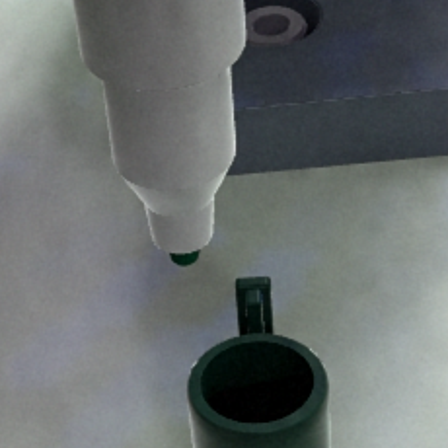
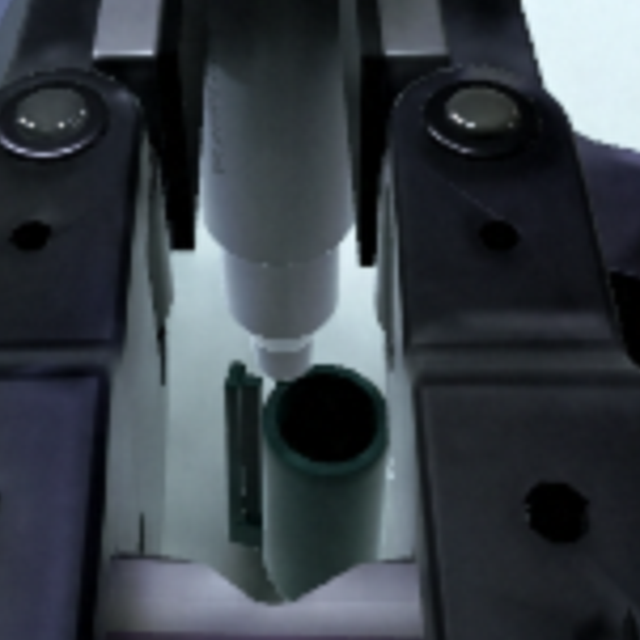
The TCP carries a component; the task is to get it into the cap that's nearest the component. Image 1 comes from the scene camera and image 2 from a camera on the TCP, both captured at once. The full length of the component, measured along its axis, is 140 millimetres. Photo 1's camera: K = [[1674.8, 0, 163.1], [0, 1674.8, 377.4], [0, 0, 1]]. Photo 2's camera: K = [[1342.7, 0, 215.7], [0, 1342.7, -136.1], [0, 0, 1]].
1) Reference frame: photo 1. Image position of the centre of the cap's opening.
[257, 382]
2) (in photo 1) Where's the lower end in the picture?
[185, 261]
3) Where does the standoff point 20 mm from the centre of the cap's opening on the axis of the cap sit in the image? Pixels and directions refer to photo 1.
[248, 258]
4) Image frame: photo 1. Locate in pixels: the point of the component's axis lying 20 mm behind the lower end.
[171, 122]
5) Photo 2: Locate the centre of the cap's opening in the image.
[327, 417]
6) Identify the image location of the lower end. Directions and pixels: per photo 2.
[284, 379]
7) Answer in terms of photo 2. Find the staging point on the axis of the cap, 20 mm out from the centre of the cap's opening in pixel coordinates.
[328, 318]
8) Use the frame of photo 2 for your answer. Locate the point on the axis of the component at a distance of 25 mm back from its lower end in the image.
[279, 237]
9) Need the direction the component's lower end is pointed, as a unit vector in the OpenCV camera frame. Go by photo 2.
[0.05, 0.85, 0.52]
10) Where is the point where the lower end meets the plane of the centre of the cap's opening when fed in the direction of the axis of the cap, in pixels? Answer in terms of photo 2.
[285, 459]
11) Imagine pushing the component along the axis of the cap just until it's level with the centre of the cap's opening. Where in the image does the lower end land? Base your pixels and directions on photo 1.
[196, 361]
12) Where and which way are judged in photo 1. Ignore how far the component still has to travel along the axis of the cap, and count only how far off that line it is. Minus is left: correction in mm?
7.2 mm
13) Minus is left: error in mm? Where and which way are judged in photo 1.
-7.2 mm
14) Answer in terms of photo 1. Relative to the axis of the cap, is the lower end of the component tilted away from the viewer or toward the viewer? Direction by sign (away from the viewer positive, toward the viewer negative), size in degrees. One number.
-1
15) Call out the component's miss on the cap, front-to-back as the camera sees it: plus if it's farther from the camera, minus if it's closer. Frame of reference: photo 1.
+4.5 mm
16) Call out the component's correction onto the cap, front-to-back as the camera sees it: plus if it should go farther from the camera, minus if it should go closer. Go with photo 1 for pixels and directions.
-4.5 mm
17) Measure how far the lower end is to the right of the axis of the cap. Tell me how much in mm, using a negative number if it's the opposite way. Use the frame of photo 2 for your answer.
-5.5
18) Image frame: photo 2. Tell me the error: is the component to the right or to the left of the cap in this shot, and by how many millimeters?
To the left, 5.5 millimeters
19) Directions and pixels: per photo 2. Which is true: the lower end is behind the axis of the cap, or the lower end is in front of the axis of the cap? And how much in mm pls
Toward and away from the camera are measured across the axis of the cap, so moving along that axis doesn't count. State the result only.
6.5 mm in front
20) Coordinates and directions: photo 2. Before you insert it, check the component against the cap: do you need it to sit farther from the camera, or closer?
Farther
